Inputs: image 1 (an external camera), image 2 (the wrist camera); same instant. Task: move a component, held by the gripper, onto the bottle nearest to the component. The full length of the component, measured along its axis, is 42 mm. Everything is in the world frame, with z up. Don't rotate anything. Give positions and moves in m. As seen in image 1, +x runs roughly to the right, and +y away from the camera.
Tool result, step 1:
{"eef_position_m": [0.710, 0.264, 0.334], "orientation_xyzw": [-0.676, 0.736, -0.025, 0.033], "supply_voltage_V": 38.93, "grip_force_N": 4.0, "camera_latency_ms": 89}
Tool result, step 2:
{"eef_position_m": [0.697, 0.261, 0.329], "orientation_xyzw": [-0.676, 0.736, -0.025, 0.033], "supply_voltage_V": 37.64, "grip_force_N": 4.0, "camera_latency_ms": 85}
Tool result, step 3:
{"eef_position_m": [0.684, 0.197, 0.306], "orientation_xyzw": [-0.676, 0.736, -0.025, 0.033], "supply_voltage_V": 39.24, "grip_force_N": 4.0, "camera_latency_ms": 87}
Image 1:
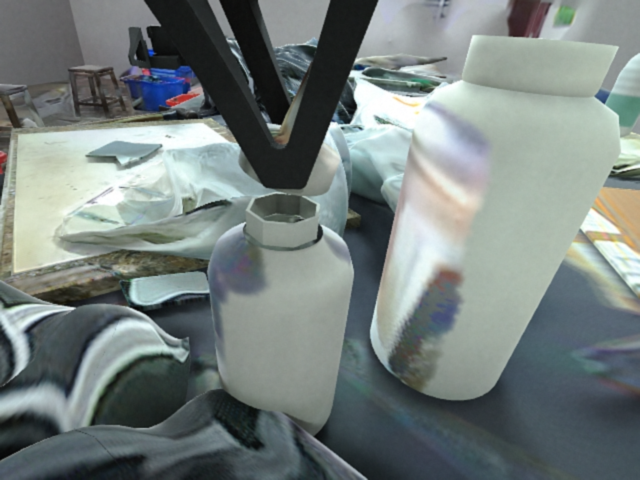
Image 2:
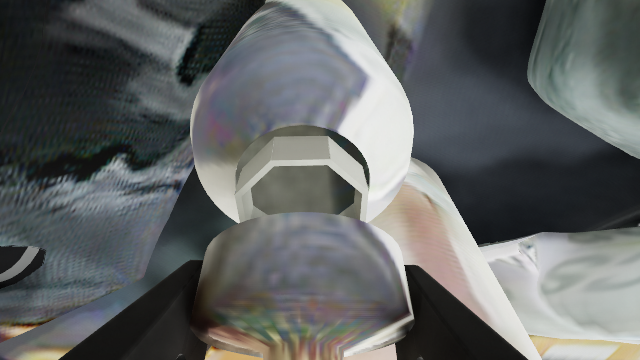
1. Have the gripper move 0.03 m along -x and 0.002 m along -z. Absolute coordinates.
[0.654, 0.197, 0.304]
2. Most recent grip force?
4.0 N
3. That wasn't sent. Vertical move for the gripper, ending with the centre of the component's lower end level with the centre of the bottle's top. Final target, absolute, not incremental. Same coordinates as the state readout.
[0.684, 0.197, 0.292]
